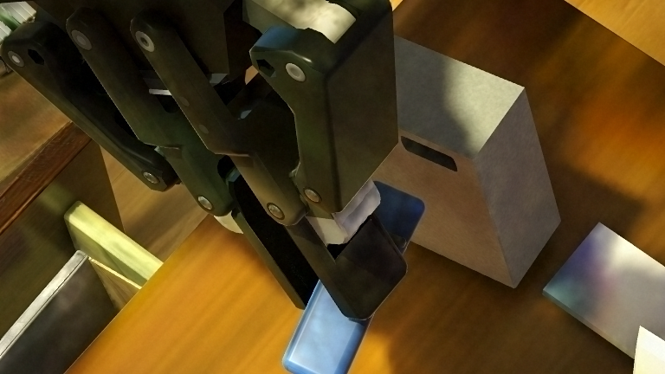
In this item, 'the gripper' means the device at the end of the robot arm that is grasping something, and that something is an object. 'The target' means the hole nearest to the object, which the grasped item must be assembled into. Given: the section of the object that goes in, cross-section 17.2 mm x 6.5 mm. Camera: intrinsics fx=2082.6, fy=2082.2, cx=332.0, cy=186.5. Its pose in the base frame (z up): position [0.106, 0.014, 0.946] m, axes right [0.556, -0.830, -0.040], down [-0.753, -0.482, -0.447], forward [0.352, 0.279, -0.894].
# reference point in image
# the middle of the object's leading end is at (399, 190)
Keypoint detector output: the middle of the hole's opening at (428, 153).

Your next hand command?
Swing the object's rear end 9 degrees left and 5 degrees towards the camera, pivoting on its leading end. Turn it 15 degrees counterclockwise, as seen from its rear end. Then push it straight in.

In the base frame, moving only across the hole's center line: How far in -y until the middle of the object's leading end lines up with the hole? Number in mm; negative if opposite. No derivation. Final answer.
0.5

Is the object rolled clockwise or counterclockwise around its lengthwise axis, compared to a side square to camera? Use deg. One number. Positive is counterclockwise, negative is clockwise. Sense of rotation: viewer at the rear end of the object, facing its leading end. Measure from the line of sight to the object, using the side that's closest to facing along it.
12

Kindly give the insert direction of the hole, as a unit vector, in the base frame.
[1.00, 0.00, 0.00]

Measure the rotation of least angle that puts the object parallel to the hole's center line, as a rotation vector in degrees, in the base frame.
[0, 8, -7]

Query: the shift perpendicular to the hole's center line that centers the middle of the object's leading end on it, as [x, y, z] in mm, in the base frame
[0.0, -0.5, 0.1]
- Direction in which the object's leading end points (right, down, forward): [0.44, -0.86, 0.26]
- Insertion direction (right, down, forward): [0.56, -0.75, 0.35]
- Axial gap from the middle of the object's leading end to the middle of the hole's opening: 13.6 mm
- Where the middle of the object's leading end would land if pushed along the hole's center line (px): (427, 153)
